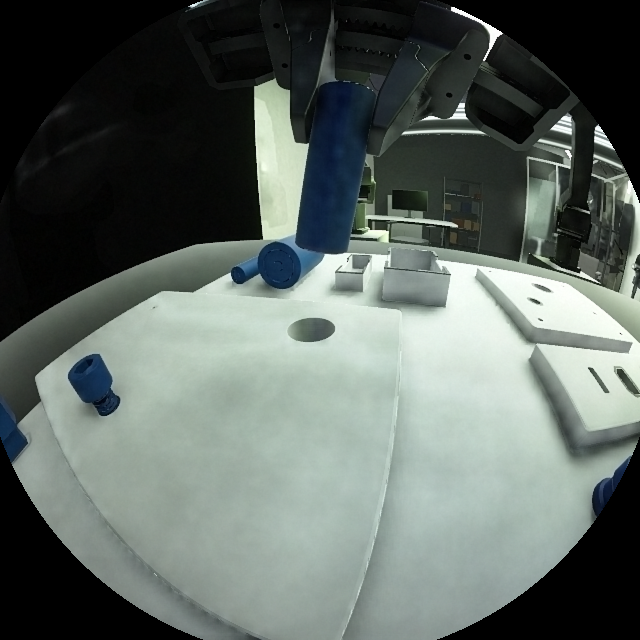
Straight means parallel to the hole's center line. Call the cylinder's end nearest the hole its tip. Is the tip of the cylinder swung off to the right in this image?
No.

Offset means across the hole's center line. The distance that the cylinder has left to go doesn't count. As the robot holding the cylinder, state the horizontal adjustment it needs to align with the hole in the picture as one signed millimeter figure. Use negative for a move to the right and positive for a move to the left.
+4.9 mm

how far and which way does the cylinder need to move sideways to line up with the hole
4.9 mm left

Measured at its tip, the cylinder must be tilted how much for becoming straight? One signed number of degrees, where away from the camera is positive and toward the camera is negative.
-5°

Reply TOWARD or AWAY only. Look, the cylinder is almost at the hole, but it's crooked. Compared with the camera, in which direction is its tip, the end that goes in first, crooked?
AWAY

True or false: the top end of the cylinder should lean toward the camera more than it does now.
False
